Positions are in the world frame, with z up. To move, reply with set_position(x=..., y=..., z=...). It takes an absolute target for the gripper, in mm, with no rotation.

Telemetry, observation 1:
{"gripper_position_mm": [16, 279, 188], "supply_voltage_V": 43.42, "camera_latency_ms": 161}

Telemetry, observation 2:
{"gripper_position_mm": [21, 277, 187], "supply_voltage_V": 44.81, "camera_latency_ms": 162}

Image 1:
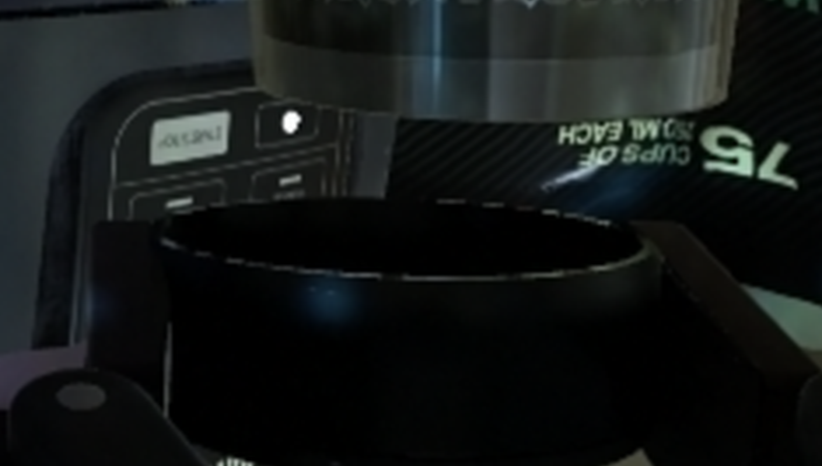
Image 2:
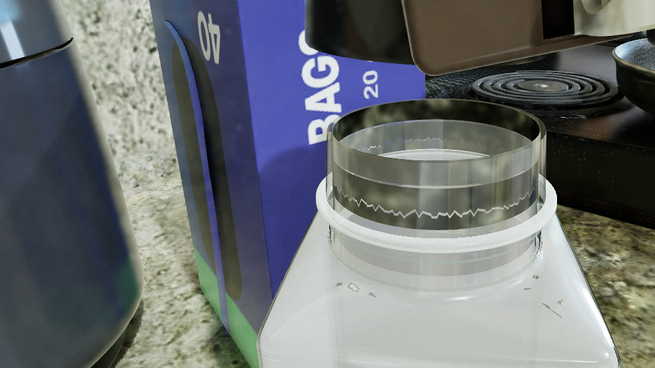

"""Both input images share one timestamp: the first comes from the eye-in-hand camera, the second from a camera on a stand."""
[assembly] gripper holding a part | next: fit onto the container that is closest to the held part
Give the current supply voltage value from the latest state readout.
44.81 V

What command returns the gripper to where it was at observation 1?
set_position(x=16, y=279, z=188)
